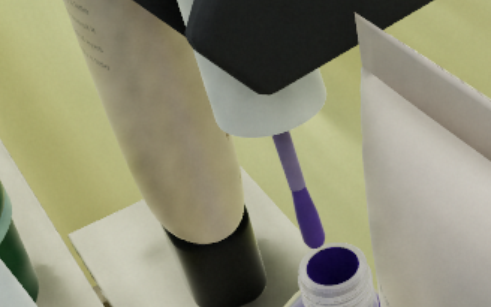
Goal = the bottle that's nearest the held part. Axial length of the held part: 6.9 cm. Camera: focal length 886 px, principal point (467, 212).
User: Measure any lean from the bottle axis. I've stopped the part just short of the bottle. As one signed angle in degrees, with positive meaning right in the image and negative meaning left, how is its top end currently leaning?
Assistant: -4°
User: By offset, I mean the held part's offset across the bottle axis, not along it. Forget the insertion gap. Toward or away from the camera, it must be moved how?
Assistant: Toward the camera
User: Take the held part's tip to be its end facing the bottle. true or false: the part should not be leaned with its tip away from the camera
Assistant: false
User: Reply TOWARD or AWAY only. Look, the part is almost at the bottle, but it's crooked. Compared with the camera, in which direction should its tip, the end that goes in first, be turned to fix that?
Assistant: AWAY
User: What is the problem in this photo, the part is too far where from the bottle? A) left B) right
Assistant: A
